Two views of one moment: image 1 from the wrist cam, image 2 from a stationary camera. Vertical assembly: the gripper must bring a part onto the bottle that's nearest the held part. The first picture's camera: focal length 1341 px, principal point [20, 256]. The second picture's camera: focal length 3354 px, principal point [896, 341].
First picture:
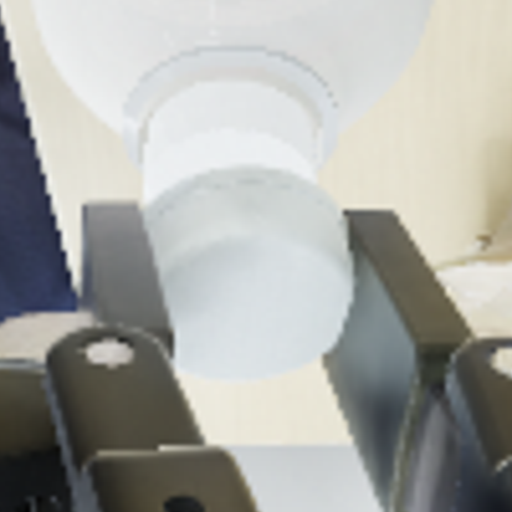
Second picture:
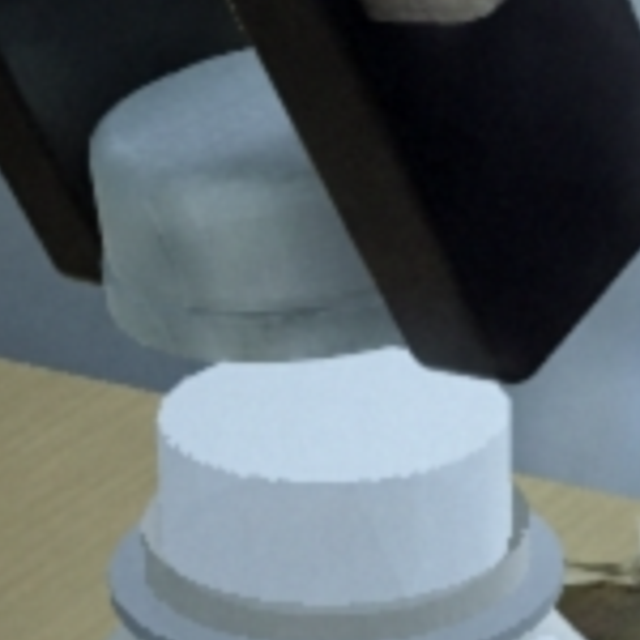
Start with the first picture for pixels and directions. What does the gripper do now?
Swing the part's back end 6° left and 5° away from the camera, pivoting on its leading end. Shift the part 1.5 mm towards the camera. Then slide it straight on.
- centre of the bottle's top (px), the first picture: [228, 190]
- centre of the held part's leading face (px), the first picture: [235, 248]
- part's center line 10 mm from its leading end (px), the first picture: [244, 305]
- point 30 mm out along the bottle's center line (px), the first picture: [226, 378]
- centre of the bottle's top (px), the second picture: [336, 408]
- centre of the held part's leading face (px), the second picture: [334, 271]
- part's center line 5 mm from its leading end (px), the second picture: [322, 197]
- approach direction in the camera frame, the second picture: [-0.05, 0.92, 0.38]
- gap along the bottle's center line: 8.7 mm
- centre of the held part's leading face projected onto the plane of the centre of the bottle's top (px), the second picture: [337, 397]
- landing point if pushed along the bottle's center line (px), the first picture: [235, 198]
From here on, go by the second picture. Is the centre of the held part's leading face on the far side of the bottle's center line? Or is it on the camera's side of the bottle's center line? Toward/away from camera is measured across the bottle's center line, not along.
far side
